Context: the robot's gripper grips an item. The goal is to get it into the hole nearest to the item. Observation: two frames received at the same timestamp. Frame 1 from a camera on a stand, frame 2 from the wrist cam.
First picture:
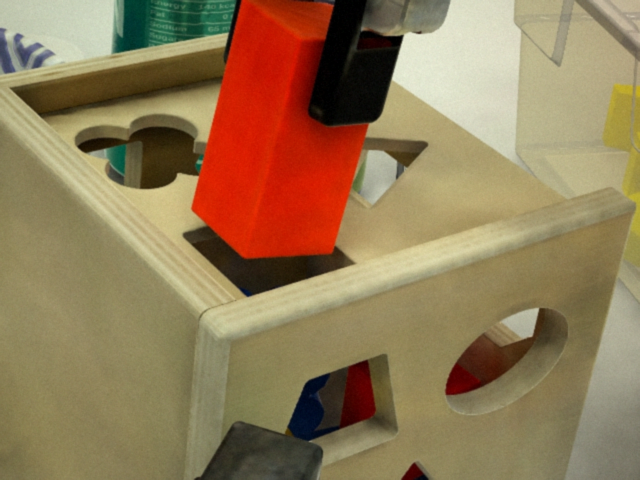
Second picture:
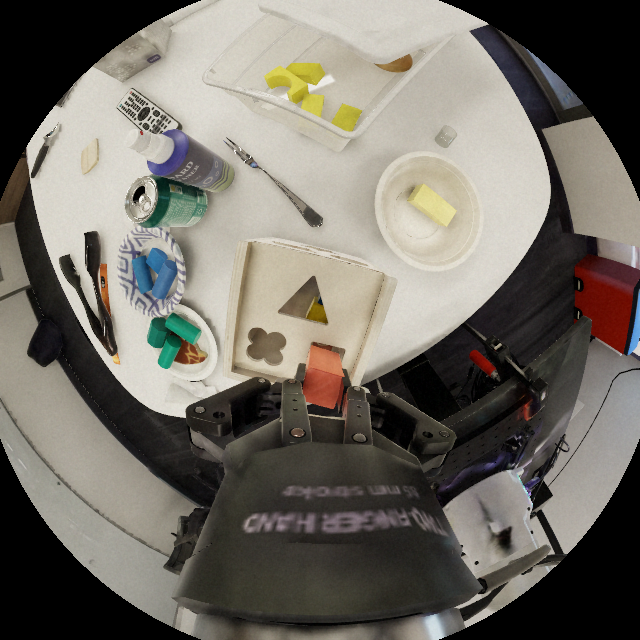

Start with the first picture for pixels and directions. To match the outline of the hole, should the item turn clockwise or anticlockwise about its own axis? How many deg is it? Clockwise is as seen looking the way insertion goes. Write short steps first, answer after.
Across its leading end, its midline runs from (215, 234) to (304, 231)
Matched to the hole, that would run from (216, 236) to (303, 229)
So it's rolled about 3° clockwise
Answer: 3° anticlockwise

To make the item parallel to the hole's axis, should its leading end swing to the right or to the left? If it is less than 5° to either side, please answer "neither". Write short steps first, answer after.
Leading end at (260, 232)
50 mm back along its center line: (307, 57)
If it were straight, that would be at (279, 62)
The difference has a component of 27.2 px to the right
At about 3.99 px/mm, that's 27.2 / 3.99 = 6.8 mm
Its tail end leans asin(6.8 / 50) = 8° that way, so its leading end points to the left
Answer: Right

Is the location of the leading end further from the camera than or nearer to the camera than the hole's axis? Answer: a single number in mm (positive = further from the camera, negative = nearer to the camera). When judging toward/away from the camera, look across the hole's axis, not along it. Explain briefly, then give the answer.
The first picture: leading end at (260, 232), hole at (269, 250)
The second picture: leading end at (320, 362), hole at (324, 360)
Let g be the gap along the axis, d the offset away from the first picture's camera, and s the offset to the right in the first picture
s ≈ -2.9 mm
In the first picture it looks 4.4 mm out along the axis: 0.84 g + 0.54 d = 4.4
In the second picture it looks 2.1 mm out along the axis: 0.51 g - 0.69 d - 0.52 s = 2.1
Solving: g = 3.9 mm, d = 2.0 mm
Answer: 2.0

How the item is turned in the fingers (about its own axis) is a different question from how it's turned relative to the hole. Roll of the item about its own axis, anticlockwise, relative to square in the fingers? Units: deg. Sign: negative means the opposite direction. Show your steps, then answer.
Across its leading end, its midline runs from (215, 234) to (304, 231)
Square in the fingers, that would run from (220, 238) to (299, 227)
So it's rolled about 10° clockwise
Answer: -10

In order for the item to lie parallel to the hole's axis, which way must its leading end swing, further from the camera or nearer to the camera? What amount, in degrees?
8° further

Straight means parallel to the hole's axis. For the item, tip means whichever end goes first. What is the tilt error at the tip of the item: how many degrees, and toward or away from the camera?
8° toward the camera
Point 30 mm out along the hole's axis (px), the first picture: (280, 152)
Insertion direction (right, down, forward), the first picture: [-0.11, 0.84, 0.53]
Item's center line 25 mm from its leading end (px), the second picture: (321, 371)
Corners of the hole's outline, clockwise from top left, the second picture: (311, 341), (346, 349), (336, 377), (303, 370)
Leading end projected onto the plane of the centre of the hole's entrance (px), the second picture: (320, 360)
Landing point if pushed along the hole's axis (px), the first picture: (259, 245)

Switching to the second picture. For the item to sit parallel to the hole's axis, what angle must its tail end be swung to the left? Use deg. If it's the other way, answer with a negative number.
1
